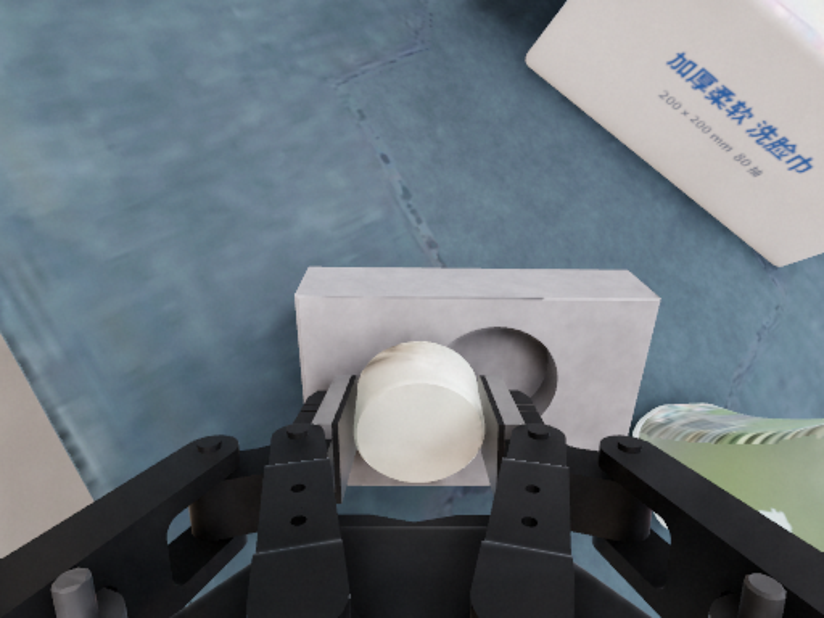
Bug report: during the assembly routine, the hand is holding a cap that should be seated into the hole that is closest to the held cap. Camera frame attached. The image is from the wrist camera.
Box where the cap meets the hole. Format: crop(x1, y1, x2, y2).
crop(220, 170, 640, 590)
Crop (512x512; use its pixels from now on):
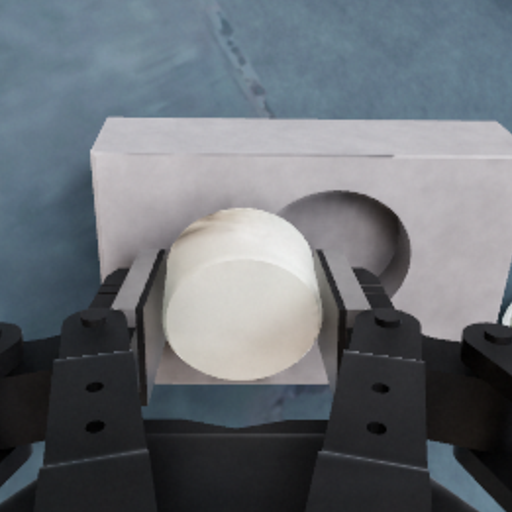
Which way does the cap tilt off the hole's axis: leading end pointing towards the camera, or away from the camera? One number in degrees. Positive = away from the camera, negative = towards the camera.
-1
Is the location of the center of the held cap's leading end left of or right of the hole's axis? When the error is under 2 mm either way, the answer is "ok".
left
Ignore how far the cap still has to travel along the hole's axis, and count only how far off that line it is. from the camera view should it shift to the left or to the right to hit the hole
to the right
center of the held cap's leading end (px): [240, 272]
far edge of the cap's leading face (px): [251, 329]
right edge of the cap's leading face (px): [313, 261]
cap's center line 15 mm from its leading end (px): [241, 309]
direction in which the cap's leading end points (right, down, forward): [-0.02, -0.44, 0.90]
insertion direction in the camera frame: [-0.02, -0.42, 0.91]
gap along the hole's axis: 3.0 mm
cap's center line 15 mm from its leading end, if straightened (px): [241, 308]
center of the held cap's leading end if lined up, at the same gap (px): [333, 267]
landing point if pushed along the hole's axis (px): [239, 265]
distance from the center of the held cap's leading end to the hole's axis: 24.5 mm
